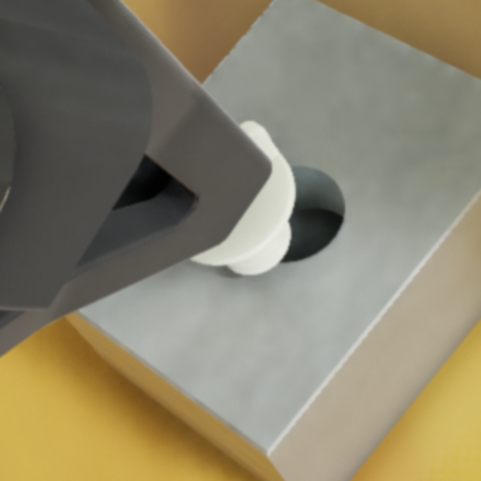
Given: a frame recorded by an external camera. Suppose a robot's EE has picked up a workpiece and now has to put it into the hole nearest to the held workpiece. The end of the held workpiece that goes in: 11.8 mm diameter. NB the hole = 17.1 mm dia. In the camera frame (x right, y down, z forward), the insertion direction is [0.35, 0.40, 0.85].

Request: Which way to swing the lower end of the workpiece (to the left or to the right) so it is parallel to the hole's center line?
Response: Left
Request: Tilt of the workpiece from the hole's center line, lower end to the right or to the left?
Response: Right
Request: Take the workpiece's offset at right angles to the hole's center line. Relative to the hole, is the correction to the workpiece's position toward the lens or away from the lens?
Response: Away from the lens
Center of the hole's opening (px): (290, 213)
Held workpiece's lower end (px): (256, 242)
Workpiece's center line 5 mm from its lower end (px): (247, 229)
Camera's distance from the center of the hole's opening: 19.8 cm
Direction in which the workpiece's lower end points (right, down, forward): [0.41, 0.35, 0.84]
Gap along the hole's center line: 3.5 mm
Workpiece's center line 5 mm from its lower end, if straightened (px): (248, 227)
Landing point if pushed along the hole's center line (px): (261, 253)
